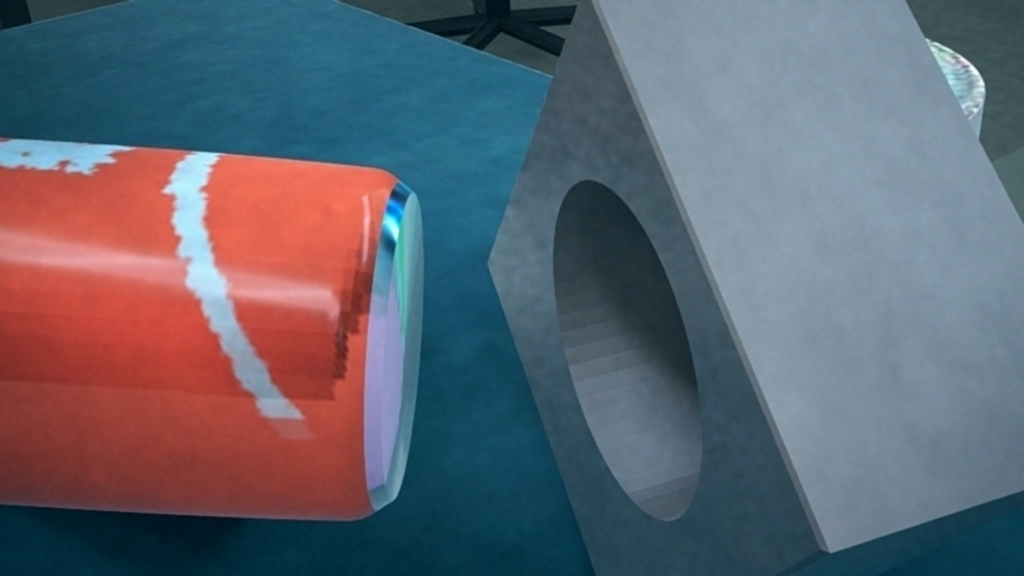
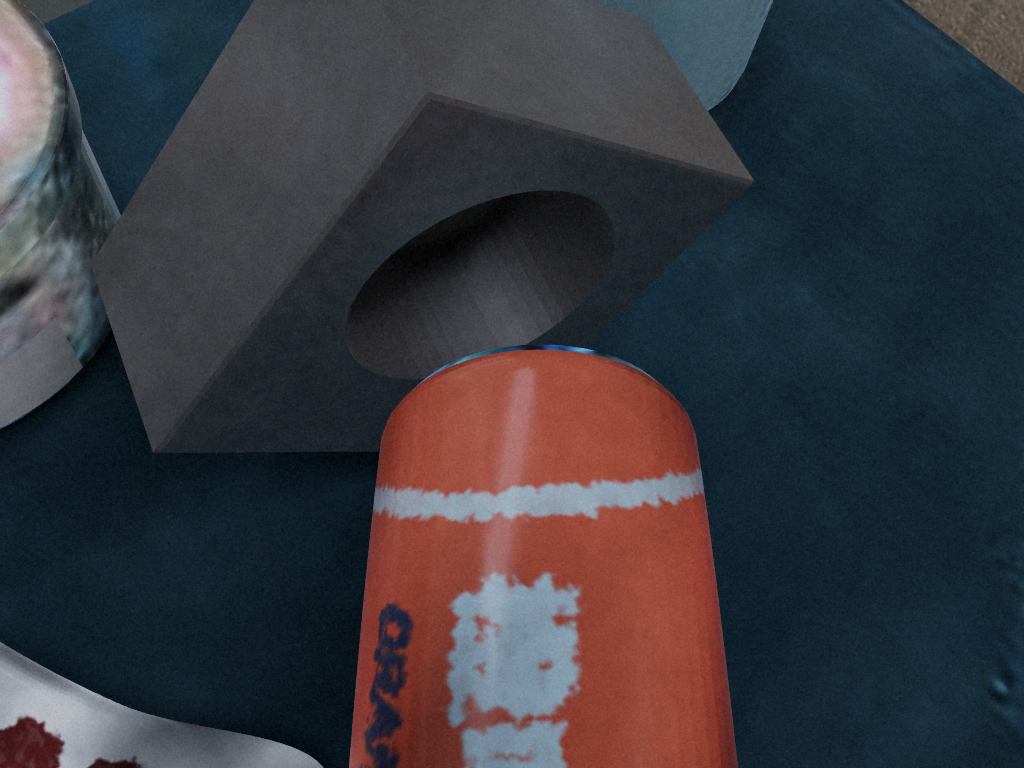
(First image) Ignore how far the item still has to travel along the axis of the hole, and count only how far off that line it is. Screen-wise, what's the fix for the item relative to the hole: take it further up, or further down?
Take it further down on the screen.
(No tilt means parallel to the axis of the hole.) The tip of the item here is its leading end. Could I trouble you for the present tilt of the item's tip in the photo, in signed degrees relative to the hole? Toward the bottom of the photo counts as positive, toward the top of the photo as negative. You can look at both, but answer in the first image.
+17.9°
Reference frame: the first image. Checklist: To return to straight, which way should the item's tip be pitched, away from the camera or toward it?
The tip should be pitched 17.2° away from the camera.
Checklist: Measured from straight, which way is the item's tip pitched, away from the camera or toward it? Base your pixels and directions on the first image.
The tip is pitched 17.2° toward the camera.
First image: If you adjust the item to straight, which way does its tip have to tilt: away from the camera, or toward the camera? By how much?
Away from the camera, 17.2 degrees
